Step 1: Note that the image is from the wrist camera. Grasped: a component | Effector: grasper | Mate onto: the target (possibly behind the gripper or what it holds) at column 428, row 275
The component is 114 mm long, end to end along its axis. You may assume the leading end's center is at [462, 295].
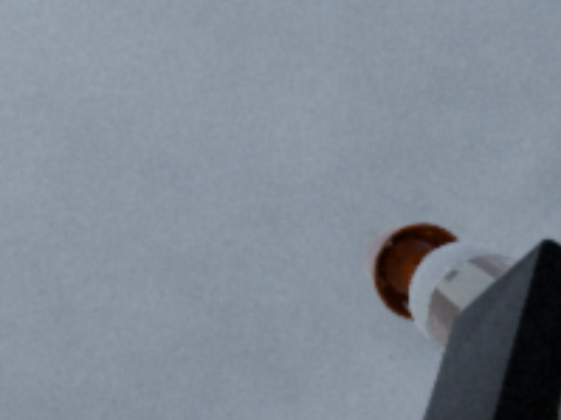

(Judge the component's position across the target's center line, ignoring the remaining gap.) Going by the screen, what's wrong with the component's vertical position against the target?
It's low
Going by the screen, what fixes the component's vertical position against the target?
Bring it higher
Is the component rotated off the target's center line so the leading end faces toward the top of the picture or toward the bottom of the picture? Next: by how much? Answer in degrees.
2° up
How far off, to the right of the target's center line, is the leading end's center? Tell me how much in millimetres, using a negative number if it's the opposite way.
+2.0
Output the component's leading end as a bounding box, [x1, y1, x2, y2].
[408, 240, 515, 348]
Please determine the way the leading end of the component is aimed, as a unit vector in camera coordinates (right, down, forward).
[-0.21, -0.11, 0.97]
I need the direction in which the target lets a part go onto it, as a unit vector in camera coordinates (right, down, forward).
[-0.23, -0.08, 0.97]
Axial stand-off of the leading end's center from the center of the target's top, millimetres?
Hard to tell when looking along the axis: roughly 15 to 36 mm. A side view would help.
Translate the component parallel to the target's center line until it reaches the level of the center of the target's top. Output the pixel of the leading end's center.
[439, 282]
